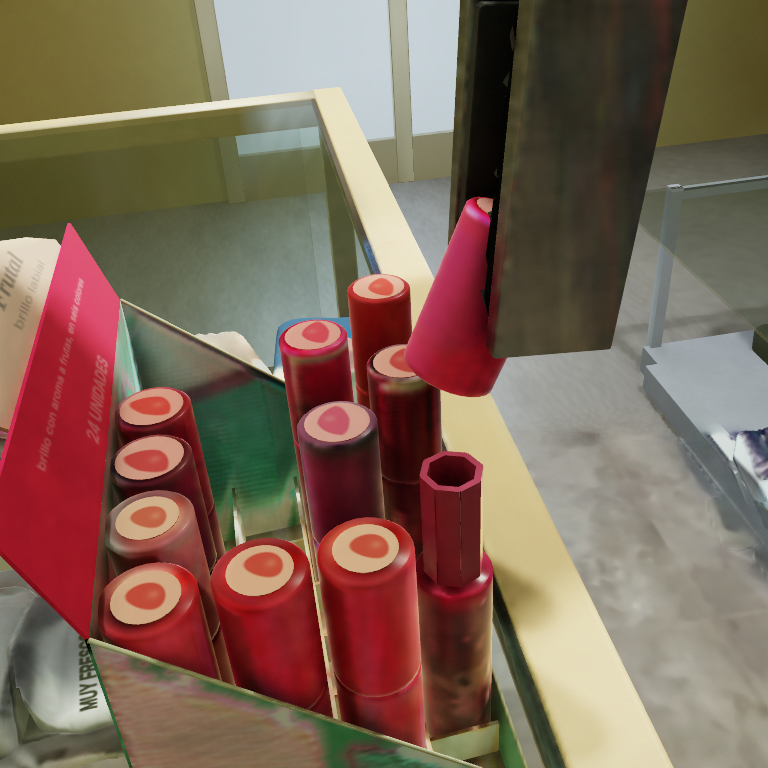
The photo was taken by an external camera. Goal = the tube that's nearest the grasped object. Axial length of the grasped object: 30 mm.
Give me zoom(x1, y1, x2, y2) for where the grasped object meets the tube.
zoom(320, 270, 620, 570)
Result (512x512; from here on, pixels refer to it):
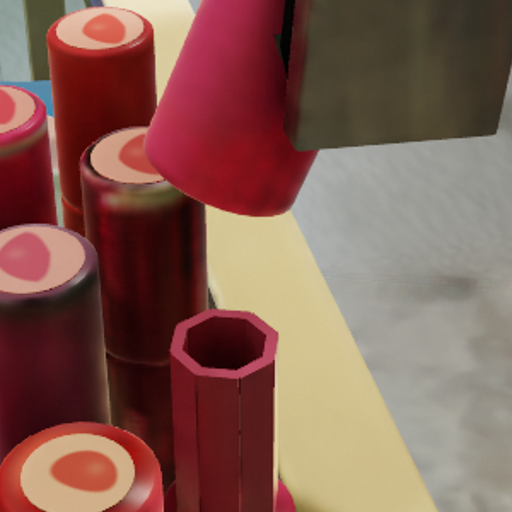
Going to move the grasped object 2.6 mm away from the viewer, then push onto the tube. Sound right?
Not yet. Tilt the grasped object's upper end 23.0° to the left and 7.1° toward the viewer, pivoting on its bottom. Then make that move, and guide it straight on.
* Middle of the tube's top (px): (224, 341)
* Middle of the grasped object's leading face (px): (217, 173)
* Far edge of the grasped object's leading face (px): (213, 138)
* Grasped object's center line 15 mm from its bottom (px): (273, 48)
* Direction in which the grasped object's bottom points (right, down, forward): [-0.34, 0.83, 0.45]
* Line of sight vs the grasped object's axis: 65.9°
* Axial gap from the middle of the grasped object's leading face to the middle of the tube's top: 25.0 mm
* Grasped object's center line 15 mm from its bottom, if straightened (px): (214, 46)
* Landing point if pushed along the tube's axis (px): (221, 356)
